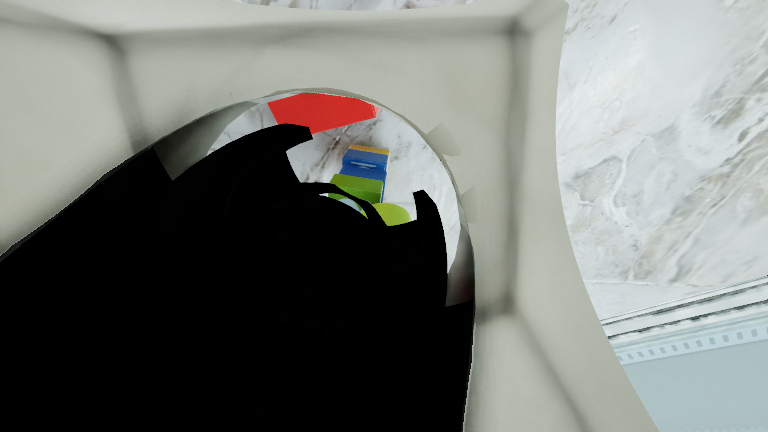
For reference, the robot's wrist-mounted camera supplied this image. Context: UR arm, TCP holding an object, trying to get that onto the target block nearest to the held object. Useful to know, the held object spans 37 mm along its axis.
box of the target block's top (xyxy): [326, 184, 380, 233]
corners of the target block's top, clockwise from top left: [326, 184], [380, 192], [376, 233], [328, 226]
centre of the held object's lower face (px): [385, 220]
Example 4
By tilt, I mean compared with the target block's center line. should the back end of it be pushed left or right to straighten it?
left
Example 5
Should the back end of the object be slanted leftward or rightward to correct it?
It should be slanted leftward.
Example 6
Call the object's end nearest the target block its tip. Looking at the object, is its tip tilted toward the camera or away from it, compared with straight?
toward
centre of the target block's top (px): [353, 210]
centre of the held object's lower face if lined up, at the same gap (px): [351, 216]
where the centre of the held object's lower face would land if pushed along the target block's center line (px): [385, 214]
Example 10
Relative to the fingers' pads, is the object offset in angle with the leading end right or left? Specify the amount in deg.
Hard to tell from this view: probably between 29° left and 51° right. I'd look again from closer, or from another side.
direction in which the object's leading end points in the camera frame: [0.03, -0.76, 0.65]
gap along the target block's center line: 5.4 mm
